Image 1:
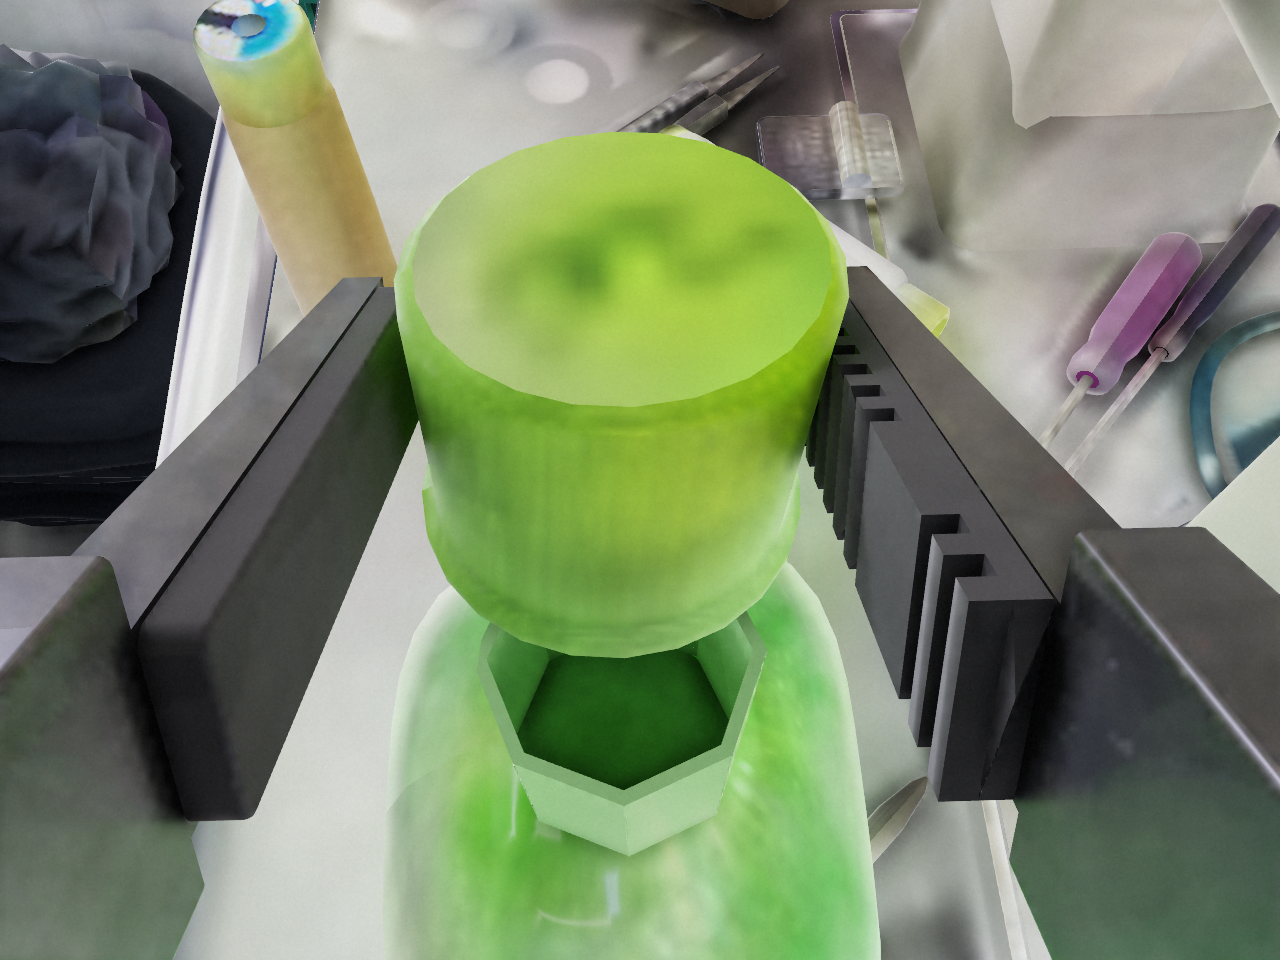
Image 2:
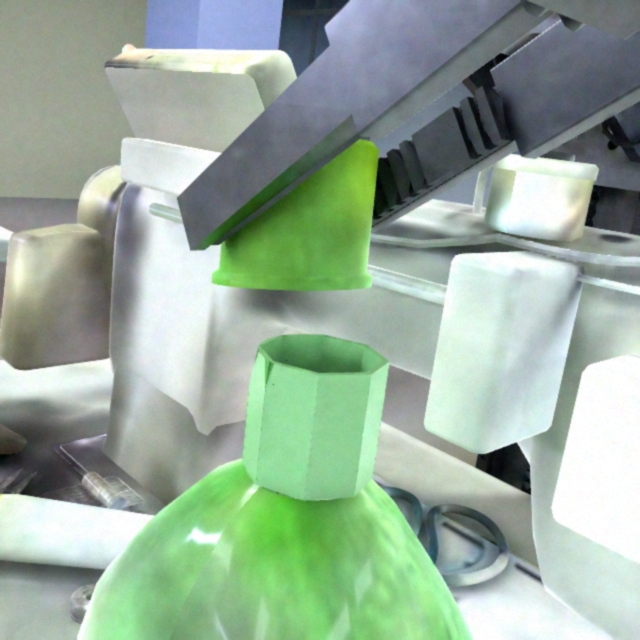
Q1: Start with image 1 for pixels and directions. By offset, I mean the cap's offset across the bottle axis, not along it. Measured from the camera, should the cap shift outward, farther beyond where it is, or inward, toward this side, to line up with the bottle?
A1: Inward
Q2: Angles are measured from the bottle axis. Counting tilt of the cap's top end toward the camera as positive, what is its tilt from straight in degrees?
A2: -8°
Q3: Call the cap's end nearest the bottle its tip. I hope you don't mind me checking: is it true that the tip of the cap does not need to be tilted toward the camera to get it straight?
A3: Yes
